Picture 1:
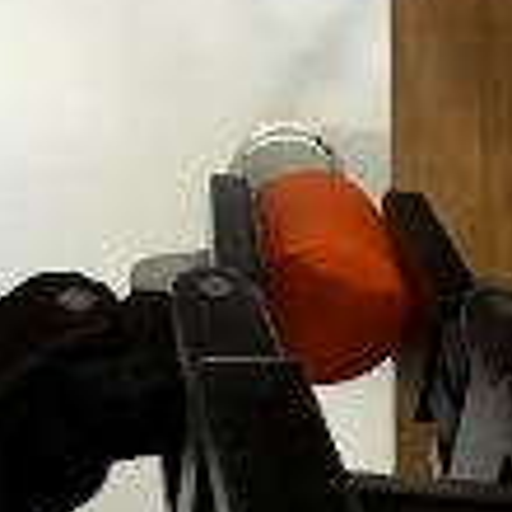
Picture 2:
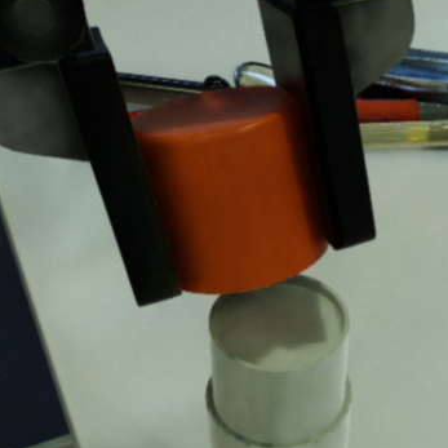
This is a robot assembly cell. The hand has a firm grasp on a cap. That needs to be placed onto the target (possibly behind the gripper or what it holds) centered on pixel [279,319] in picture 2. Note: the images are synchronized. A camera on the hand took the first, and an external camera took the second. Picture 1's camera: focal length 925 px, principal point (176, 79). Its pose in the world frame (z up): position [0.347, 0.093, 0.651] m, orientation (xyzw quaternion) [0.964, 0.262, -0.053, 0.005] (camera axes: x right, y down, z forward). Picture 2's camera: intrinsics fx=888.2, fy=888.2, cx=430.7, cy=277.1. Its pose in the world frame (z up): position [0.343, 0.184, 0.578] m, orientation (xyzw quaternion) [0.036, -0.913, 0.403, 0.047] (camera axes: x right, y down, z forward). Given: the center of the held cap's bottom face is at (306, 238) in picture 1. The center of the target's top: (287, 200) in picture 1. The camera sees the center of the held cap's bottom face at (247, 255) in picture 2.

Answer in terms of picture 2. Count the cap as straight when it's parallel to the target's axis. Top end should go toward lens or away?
toward

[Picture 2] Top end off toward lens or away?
away

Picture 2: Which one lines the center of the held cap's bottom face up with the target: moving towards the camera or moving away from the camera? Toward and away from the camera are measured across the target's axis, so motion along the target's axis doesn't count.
towards

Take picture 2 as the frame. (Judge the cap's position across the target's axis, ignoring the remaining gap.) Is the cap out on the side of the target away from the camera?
Yes
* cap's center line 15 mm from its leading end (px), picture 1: (316, 282)
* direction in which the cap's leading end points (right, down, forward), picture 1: [0.02, -0.33, 0.94]
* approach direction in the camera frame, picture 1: [0.11, 0.02, 0.99]
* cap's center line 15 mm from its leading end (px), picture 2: (227, 170)
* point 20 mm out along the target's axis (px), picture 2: (280, 229)
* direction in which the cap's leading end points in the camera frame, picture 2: [0.13, 0.89, 0.45]
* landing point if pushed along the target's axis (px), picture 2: (249, 303)
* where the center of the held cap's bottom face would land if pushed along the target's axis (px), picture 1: (304, 229)
